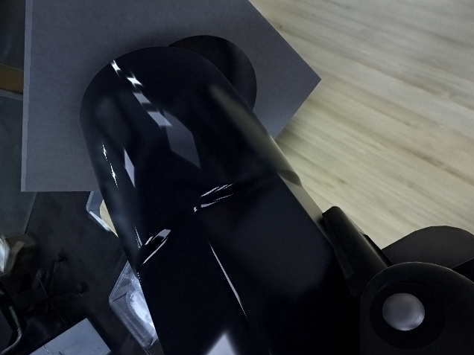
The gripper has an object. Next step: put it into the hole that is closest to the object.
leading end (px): [170, 127]
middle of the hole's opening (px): [203, 110]
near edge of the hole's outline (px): [167, 45]
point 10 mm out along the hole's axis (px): [210, 119]
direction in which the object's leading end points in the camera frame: [-0.49, -0.70, 0.51]
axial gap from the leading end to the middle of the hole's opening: 11.8 mm
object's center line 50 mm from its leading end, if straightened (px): [210, 197]
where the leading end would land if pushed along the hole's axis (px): [164, 115]
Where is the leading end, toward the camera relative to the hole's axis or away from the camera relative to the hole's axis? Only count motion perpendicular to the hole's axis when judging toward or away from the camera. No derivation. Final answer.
toward
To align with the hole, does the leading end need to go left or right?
right
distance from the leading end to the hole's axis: 24.0 mm
